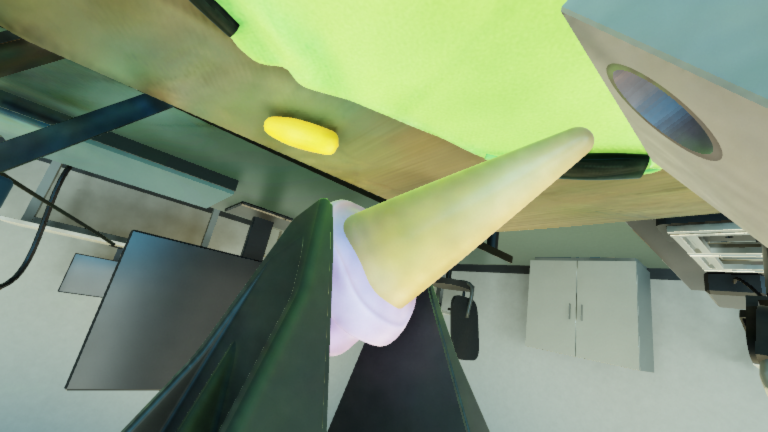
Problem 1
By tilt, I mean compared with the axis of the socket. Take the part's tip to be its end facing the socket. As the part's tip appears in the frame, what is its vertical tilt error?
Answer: Tip tilted down
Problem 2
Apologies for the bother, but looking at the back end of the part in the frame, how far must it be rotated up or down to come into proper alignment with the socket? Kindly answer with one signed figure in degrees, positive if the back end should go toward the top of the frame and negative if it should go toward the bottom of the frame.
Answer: -10°
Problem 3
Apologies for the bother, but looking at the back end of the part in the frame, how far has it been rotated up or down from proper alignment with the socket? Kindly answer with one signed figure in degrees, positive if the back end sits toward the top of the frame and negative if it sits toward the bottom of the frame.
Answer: +10°
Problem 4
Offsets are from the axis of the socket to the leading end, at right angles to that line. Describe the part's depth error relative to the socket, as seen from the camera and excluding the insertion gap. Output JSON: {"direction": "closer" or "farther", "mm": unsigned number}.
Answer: {"direction": "closer", "mm": 2.2}
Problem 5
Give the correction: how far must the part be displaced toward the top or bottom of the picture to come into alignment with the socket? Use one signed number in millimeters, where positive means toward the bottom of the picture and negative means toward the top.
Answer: +4.7 mm
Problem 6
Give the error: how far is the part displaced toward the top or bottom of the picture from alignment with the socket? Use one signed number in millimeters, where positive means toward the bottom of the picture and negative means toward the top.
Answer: -4.7 mm
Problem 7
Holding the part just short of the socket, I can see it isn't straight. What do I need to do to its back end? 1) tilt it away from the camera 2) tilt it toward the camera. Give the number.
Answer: 1
